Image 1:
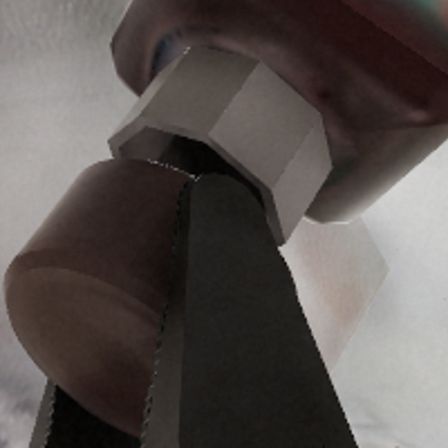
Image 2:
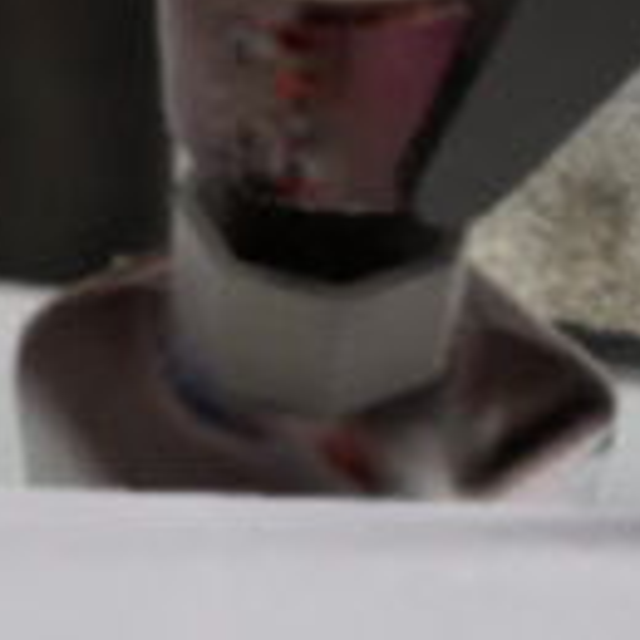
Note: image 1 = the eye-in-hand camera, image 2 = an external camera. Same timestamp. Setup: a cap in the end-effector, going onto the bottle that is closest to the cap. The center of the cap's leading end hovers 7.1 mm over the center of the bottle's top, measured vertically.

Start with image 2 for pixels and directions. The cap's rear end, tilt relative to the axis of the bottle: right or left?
Left

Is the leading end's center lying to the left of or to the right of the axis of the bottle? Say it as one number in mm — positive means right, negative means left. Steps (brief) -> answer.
Leading end at (358, 103), bottle at (325, 191)
Gap along the axis ≈ 7.1 mm
Pushed straight on, it lands at (353, 179)
Its miss has a component of 26.9 px right
Scale that way ≈ 13.55 px/mm
Offset = 26.9 / 13.55 = 2.0 mm
Answer: 2.0

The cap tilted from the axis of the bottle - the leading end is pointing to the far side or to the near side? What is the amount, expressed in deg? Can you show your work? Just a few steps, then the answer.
If it were straight, the cap would be seen about 53° from end-on
It's seen about 58° from end-on
Its rear end leans 58 - 53 = 5° to the far side, so its leading end points to the near side
Answer: Near side, 5 deg

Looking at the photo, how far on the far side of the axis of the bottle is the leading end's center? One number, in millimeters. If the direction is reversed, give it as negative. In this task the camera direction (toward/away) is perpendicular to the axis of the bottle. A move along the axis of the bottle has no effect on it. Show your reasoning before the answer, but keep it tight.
Image 2: leading end at (358, 103), bottle at (325, 191)
Image 1: leading end at (180, 252), bottle at (194, 190)
Let g be the gap along the axis, d the offset away from image 2's camera, and s the offset to the right in image 2
s ≈ 2.0 mm
In image 2 it looks 6.4 mm out along the axis: 0.76 g + 0.65 d - 0.01 s = 6.4
In image 1 it looks 6.2 mm out along the axis: 0.86 g - 0.37 d + 0.35 s = 6.2
Solving: g = 7.1 mm, d = 1.6 mm
Answer: 1.6
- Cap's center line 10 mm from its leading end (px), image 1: (136, 320)
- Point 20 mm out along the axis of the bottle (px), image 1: (98, 329)
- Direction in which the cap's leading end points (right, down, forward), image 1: [0.54, -0.58, 0.62]
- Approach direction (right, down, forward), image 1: [0.56, -0.63, 0.53]
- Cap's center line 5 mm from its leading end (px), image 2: (358, 42)
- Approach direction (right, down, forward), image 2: [-0.03, 0.80, 0.60]
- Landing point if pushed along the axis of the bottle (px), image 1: (212, 204)
